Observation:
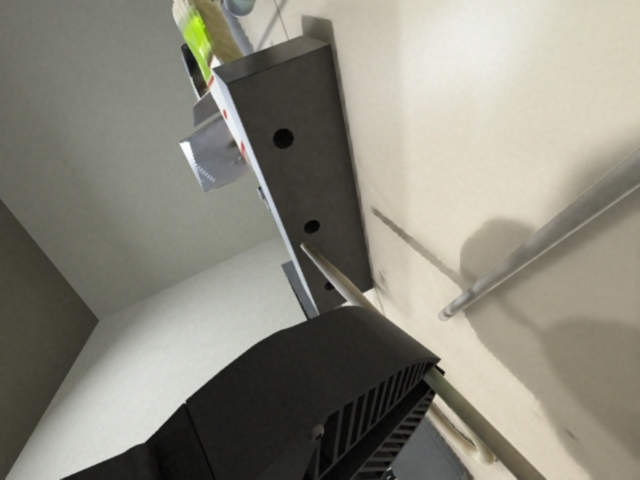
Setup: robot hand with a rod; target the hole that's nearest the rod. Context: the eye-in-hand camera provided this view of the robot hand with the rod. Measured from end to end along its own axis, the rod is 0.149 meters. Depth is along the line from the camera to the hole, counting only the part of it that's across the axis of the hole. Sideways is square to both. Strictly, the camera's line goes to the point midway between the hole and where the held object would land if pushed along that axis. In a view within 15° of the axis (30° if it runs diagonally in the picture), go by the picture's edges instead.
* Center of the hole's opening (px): [312, 227]
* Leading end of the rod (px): [304, 245]
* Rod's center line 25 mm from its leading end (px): [328, 270]
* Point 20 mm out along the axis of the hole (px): [327, 249]
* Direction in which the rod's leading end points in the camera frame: [-0.47, -0.44, 0.77]
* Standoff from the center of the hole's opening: 10.3 mm
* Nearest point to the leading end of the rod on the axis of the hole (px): [319, 237]
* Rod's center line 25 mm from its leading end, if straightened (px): [325, 277]
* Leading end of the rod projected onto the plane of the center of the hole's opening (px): [297, 233]
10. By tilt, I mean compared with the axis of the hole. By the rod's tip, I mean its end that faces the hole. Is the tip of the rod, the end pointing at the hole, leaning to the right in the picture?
No
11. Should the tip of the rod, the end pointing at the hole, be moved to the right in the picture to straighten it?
Yes
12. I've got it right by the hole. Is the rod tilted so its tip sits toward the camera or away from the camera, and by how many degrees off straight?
Tip away from the camera, 5°
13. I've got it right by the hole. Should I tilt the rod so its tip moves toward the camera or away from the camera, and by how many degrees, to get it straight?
Tip toward the camera, 5°
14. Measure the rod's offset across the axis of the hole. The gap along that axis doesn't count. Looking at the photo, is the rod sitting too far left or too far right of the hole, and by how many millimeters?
Too far left, 8.6 mm
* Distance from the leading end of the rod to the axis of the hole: 8.8 mm
